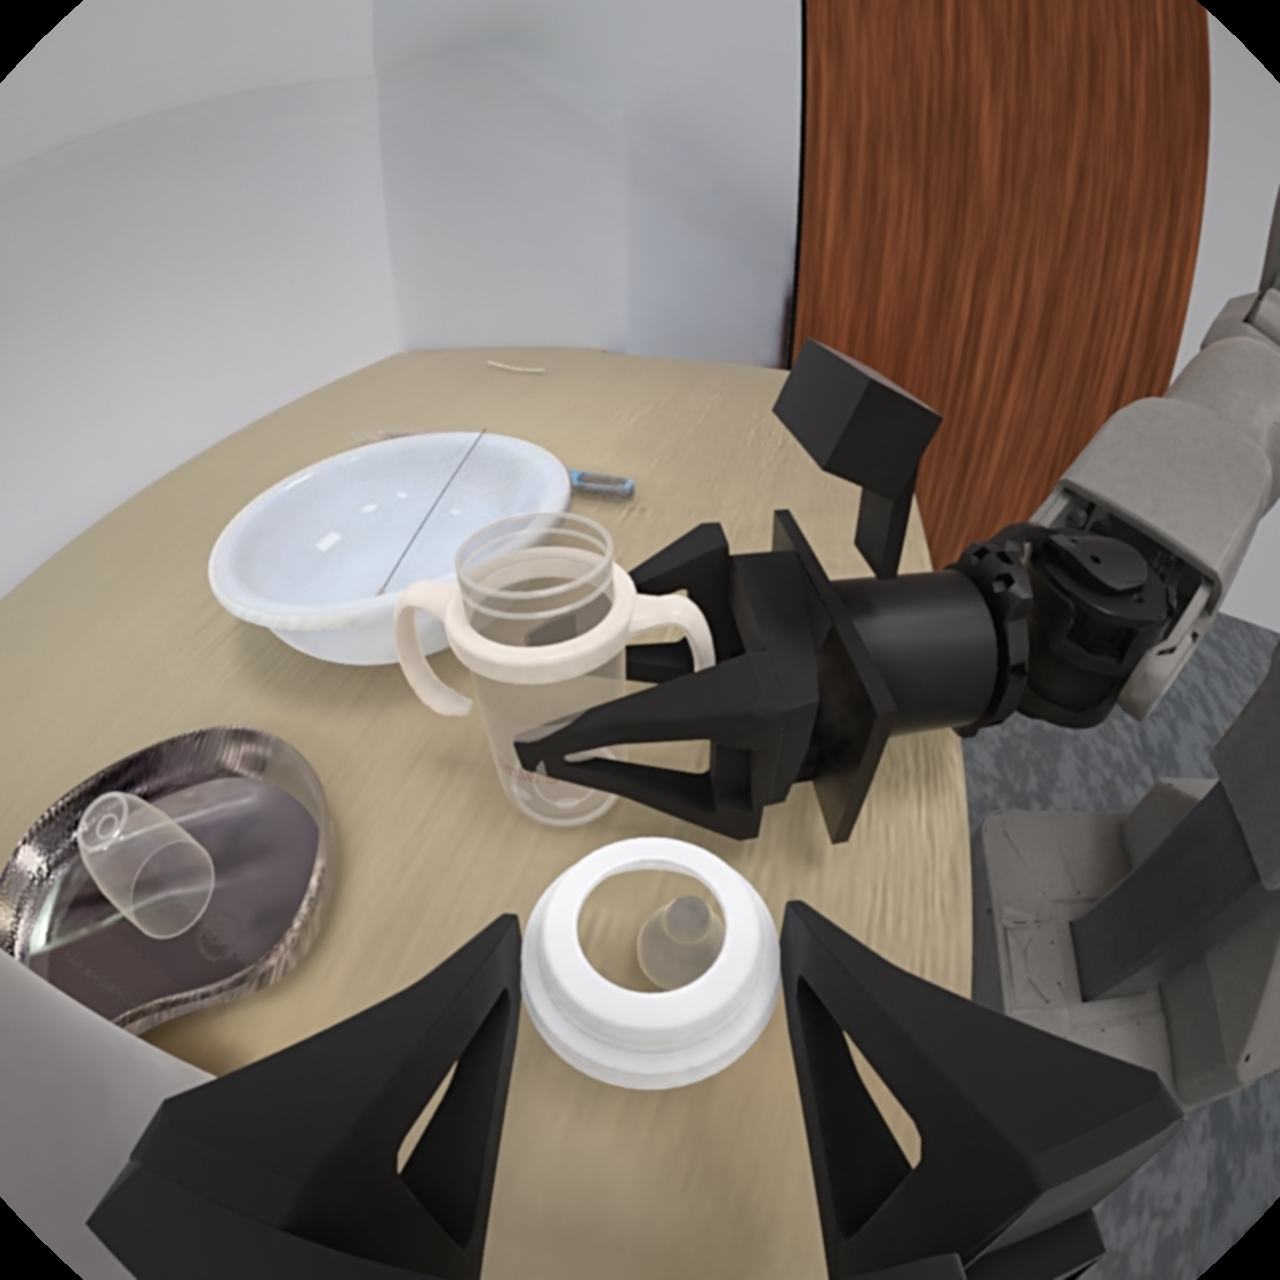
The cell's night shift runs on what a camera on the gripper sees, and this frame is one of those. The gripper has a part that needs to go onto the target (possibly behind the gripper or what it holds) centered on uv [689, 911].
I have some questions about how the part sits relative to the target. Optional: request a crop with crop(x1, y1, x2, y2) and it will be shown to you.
crop(440, 780, 810, 1150)
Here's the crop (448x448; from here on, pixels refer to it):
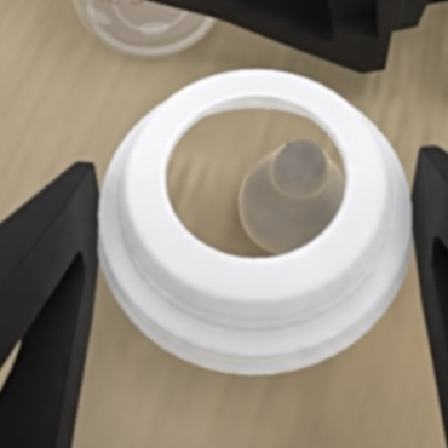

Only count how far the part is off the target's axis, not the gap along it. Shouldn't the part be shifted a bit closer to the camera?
No

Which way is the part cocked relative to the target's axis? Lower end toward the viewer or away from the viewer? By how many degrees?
1° toward

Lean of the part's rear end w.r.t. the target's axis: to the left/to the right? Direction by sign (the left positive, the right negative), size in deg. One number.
0

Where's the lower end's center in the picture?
(254, 226)

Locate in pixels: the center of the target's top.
(302, 159)

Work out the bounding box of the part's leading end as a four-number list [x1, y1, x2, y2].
[100, 95, 409, 375]

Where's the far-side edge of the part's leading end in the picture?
(273, 96)

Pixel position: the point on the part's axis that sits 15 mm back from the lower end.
(255, 195)

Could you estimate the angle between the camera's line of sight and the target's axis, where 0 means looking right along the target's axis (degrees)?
23

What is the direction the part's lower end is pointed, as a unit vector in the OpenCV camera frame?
[0.00, 0.77, 0.64]

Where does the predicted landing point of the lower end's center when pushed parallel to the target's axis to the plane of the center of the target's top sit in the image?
(253, 251)

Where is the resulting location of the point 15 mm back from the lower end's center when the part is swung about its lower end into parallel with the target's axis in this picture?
(256, 196)
